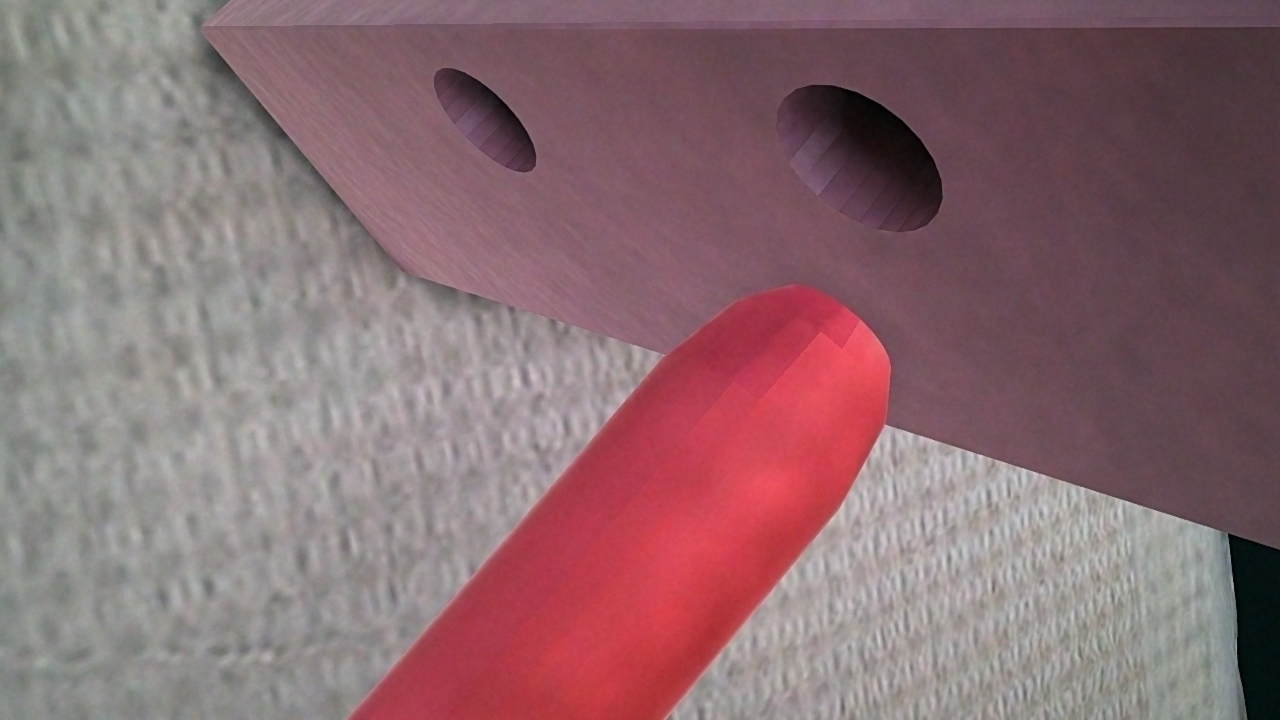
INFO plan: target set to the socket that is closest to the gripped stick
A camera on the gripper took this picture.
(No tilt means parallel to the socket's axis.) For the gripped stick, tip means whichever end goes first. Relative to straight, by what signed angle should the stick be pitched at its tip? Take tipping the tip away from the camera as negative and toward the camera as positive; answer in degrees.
-3.4°

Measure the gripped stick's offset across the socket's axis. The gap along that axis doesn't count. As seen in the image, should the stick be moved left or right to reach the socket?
Left

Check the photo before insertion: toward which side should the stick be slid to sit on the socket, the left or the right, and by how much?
The left, 6.4 mm

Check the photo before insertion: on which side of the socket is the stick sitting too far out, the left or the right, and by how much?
The right, 6.4 mm

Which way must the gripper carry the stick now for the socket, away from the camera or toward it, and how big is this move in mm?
Away from the camera, 9.6 mm.

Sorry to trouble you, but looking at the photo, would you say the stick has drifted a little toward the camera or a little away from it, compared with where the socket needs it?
toward

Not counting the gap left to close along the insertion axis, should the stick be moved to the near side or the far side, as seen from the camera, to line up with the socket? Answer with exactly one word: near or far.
far

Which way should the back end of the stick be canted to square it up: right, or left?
It should be canted right.
